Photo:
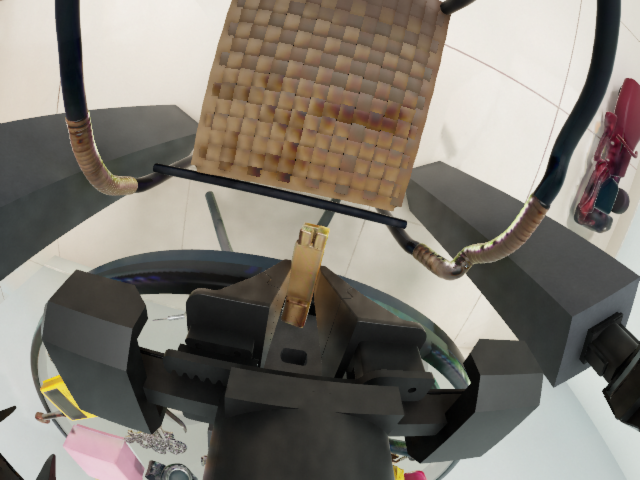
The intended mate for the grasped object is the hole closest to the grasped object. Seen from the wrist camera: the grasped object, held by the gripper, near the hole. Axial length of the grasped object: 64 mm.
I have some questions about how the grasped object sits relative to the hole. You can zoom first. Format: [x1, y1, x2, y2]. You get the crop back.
[220, 220, 380, 380]
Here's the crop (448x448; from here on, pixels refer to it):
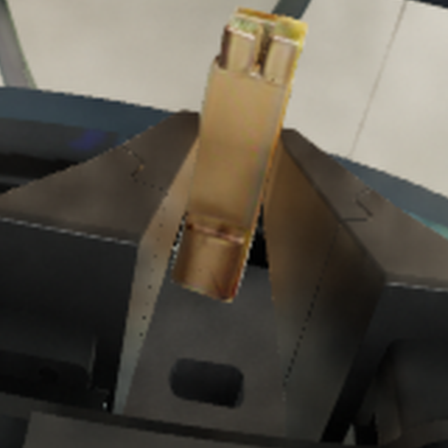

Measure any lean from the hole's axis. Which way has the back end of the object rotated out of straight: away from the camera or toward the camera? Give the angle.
Toward the camera, 5°

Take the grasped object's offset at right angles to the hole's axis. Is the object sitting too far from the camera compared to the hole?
No

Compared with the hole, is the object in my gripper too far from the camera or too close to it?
It's too close to the camera.

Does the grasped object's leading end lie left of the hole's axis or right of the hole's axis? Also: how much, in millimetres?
left, 6 mm

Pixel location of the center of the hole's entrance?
(206, 382)

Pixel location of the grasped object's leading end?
(205, 282)

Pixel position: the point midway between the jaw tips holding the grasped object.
(241, 135)

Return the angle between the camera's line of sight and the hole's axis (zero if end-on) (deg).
46 degrees

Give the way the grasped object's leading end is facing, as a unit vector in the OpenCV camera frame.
[-0.22, 0.86, 0.46]

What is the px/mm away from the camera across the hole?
2.8

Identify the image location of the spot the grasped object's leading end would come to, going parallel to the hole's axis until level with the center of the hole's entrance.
(182, 381)
